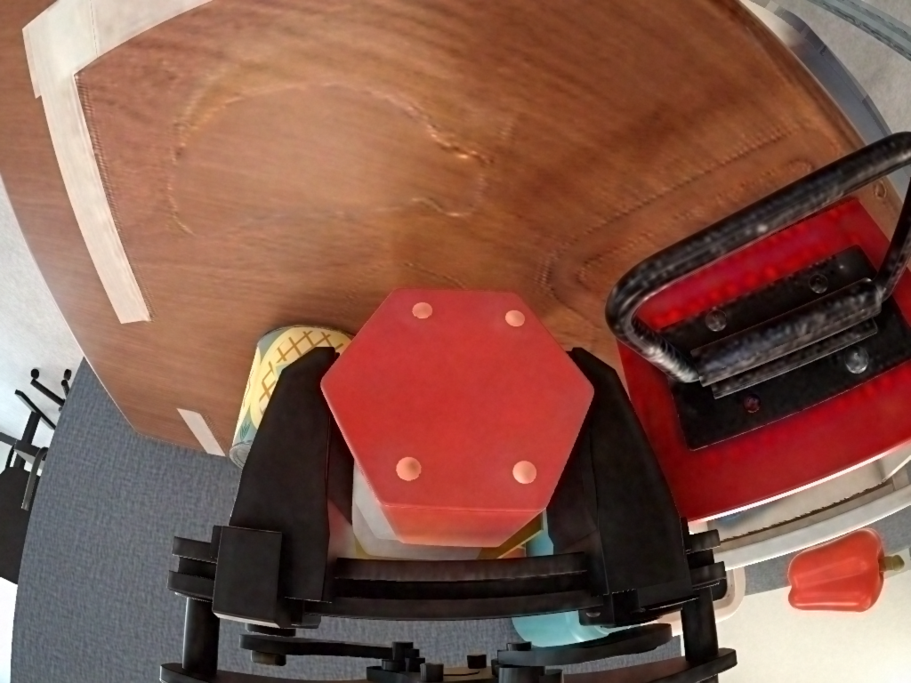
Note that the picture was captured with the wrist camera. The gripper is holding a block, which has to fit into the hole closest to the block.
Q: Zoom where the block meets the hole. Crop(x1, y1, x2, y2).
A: crop(220, 233, 670, 683)
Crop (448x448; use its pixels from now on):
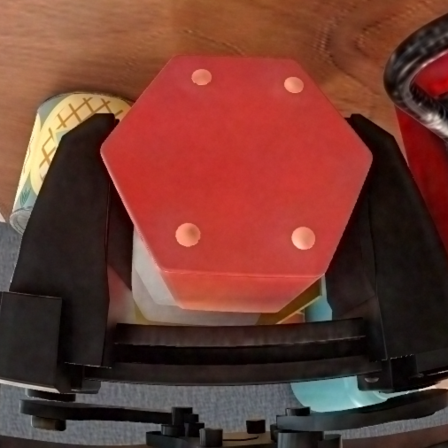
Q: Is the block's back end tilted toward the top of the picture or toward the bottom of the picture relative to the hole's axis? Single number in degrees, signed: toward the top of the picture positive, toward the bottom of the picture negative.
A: +13.0
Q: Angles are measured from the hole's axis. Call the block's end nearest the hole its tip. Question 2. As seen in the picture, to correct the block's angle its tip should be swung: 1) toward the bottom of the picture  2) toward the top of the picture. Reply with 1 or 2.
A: 2
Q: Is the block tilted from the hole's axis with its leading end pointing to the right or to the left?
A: Left
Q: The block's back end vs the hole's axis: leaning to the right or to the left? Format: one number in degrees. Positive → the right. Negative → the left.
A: +9.5
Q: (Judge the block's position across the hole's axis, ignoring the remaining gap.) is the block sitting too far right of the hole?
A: yes
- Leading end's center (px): (228, 232)
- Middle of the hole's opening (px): (196, 233)
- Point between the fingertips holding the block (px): (228, 151)
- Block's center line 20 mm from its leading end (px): (232, 201)
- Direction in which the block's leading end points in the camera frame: [-0.06, 0.56, 0.83]
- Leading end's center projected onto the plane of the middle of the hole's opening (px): (232, 235)
